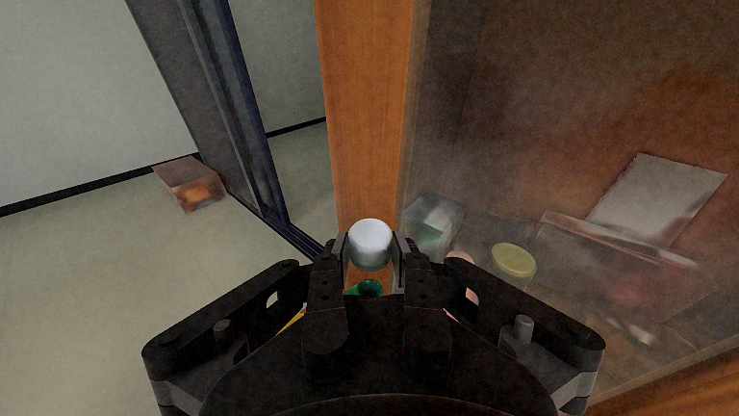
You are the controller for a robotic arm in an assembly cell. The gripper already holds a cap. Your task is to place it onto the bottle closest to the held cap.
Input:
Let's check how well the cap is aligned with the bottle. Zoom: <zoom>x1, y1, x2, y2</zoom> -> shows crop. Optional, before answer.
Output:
<zoom>320, 210, 440, 330</zoom>
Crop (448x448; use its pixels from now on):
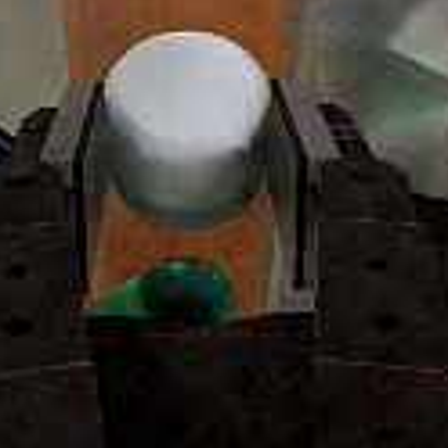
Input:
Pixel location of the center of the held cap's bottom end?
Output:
[186, 162]
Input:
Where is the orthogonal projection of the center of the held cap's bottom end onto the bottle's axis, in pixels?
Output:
[184, 194]
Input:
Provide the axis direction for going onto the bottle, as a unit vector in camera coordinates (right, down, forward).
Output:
[0.00, 0.79, 0.61]
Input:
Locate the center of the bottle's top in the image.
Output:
[183, 299]
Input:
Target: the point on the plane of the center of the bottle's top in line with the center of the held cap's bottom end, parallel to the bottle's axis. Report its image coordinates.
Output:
[185, 267]
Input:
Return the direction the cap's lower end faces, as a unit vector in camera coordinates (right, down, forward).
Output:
[0.00, 0.72, 0.69]
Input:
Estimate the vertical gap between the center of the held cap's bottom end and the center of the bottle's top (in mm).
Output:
36
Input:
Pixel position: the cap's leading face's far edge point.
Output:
[187, 101]
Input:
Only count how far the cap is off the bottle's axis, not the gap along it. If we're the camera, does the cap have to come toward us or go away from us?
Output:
toward us
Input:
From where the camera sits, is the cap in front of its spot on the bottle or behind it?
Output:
behind
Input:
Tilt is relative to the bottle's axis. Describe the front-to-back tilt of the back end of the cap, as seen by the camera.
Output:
Leaning toward the camera
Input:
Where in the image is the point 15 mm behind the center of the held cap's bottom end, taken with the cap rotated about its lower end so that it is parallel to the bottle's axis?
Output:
[187, 109]
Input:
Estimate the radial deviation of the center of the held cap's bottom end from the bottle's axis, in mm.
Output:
8
